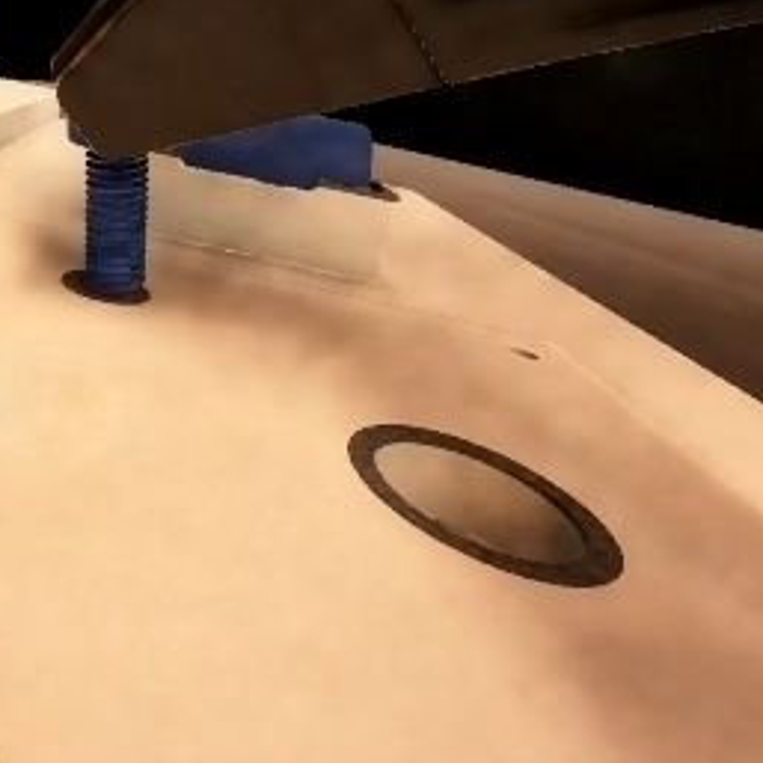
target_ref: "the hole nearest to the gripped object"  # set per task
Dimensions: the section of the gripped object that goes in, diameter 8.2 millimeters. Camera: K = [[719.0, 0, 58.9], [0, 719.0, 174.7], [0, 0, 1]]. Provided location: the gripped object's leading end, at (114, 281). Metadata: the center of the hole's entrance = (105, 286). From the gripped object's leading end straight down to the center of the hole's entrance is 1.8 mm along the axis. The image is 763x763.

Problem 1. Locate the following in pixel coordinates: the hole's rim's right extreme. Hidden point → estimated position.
(136, 293)
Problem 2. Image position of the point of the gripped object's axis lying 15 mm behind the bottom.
(117, 176)
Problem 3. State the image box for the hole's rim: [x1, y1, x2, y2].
[74, 274, 136, 299]
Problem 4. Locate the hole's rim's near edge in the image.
(103, 297)
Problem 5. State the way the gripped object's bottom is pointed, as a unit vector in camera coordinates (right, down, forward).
[0.00, 0.96, 0.29]
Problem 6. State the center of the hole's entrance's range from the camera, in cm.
10.2 cm
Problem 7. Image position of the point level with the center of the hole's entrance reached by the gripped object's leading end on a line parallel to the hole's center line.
(112, 294)
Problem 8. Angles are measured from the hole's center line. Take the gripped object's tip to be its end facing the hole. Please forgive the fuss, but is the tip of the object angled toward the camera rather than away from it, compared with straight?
No
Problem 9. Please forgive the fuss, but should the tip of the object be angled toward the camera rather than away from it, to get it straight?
Yes
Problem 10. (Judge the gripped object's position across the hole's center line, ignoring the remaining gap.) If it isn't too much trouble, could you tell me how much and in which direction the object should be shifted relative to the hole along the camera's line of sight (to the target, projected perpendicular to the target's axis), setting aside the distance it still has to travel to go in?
2.6 mm away from the camera
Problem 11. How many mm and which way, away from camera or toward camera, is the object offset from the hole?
2.6 mm toward the camera.
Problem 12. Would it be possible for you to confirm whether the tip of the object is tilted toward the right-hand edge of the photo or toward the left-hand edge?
It is tilted toward the right-hand edge.
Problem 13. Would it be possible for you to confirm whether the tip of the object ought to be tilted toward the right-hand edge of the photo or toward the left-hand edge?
It ought to be tilted toward the left-hand edge.
